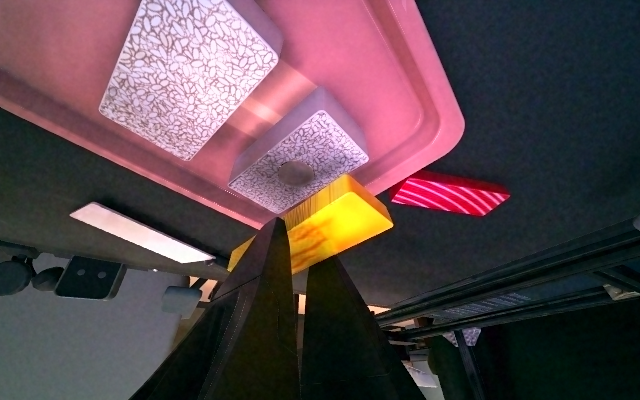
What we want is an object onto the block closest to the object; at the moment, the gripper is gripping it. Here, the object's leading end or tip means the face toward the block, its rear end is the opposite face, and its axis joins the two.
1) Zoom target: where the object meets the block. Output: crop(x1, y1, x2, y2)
crop(120, 50, 410, 340)
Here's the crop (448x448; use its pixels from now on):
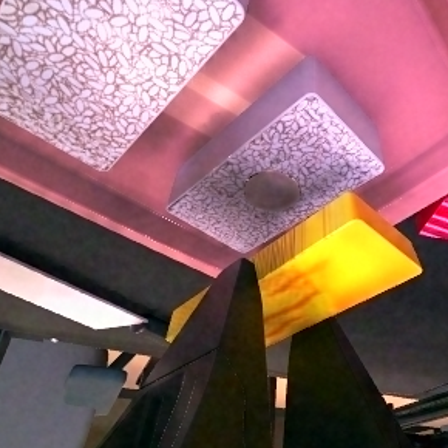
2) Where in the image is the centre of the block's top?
[269, 192]
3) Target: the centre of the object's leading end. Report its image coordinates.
[278, 280]
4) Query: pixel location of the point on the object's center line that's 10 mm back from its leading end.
[276, 310]
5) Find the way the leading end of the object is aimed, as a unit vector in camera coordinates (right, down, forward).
[0.00, -0.73, 0.68]
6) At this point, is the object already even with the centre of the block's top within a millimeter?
No
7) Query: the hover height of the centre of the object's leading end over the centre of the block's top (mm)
29.7 mm
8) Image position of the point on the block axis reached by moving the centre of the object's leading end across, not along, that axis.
[262, 269]
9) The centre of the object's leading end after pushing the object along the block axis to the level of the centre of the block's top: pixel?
[282, 205]
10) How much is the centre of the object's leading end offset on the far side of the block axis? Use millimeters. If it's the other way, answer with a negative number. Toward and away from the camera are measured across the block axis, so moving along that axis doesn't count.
5.6
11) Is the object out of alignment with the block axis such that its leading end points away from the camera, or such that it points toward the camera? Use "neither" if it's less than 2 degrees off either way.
Away
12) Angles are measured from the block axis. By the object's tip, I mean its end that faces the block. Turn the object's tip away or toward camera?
toward
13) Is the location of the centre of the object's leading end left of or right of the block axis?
Right
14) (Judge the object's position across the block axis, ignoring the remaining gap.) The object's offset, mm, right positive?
4.7 mm
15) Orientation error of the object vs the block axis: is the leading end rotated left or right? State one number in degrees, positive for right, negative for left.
1
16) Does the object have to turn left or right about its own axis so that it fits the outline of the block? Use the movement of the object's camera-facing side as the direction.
Right
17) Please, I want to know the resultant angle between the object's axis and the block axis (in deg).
5 degrees
